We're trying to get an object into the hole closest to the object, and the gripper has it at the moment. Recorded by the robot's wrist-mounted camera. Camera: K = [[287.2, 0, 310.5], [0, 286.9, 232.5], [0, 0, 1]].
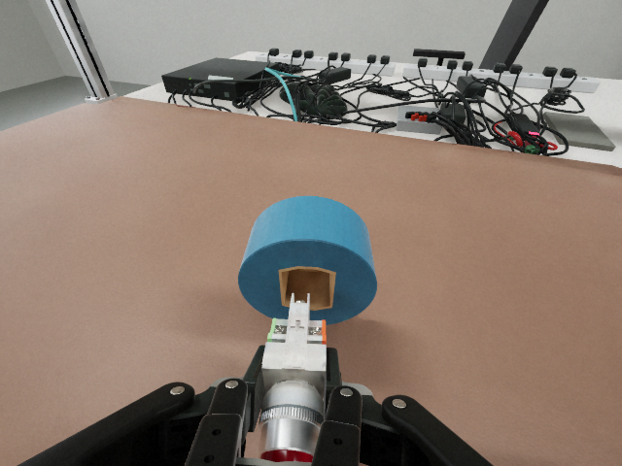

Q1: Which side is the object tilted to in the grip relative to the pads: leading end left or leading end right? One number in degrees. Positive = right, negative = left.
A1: -1
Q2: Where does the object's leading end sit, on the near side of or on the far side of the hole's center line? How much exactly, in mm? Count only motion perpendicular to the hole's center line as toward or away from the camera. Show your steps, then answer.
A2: Leading end at (301, 310), hole at (307, 290)
Gap along the axis ≈ 16.5 mm
Pushed straight in, it lands at (302, 289)
Its miss has a component of 0.4 px to the near side
Scale that way ≈ 0.92 px/mm
Offset = 0.4 / 0.92 = 0.4 mm
So: Near side, 0.4 mm
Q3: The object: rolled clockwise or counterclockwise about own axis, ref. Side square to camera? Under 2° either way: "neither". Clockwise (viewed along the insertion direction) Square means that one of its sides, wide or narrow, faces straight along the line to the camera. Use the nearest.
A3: Counterclockwise
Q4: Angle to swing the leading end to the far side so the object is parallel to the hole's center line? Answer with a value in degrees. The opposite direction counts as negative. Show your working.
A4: If it were straight, the object would be seen about 57° from end-on
It's seen about 51° from end-on
Its rear end leans 57 - 51 = 6° to the near side, so its leading end points to the far side
So: -6
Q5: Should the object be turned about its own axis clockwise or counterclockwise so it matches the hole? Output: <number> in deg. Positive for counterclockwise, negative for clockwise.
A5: 0
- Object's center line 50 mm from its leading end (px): (294, 393)
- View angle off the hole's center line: 53°
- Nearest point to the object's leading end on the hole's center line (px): (305, 311)
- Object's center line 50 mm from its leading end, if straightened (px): (294, 397)
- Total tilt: 6°
